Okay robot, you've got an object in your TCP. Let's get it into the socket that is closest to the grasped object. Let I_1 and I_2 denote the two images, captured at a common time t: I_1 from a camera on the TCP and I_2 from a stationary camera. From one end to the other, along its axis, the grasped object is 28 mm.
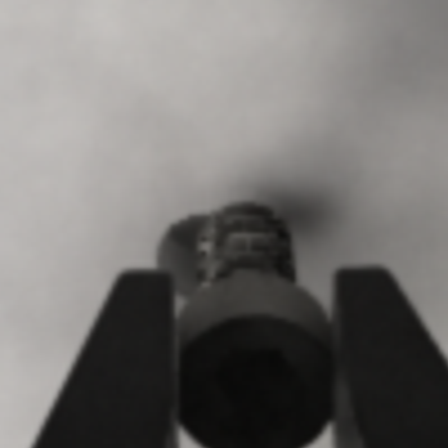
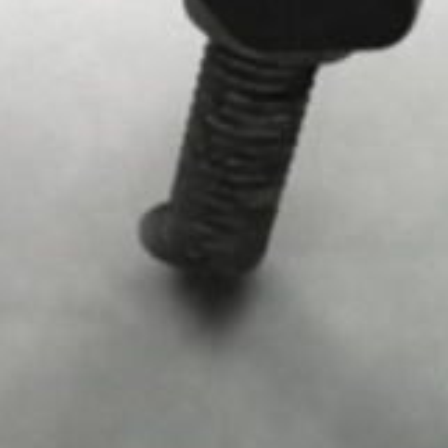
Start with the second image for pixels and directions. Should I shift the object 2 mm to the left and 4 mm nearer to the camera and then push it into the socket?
Not yet. That move goes the wrong way. Swing the object's tail end 7° to the left, pivoting on its leading end. Move the object 2 mm to the left and 4 mm further from the camera. Then push it straight in.
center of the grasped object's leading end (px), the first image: (243,243)
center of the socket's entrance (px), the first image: (209,258)
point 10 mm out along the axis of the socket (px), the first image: (213,317)
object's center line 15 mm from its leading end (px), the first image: (249,316)
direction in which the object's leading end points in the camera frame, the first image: [-0.02, -0.37, 0.93]
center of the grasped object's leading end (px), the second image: (212,243)
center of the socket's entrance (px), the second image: (192,233)
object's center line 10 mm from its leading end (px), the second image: (239,139)
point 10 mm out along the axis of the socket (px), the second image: (202,130)
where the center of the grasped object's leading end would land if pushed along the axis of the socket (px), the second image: (210,263)
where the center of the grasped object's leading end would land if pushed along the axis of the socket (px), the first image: (242,232)
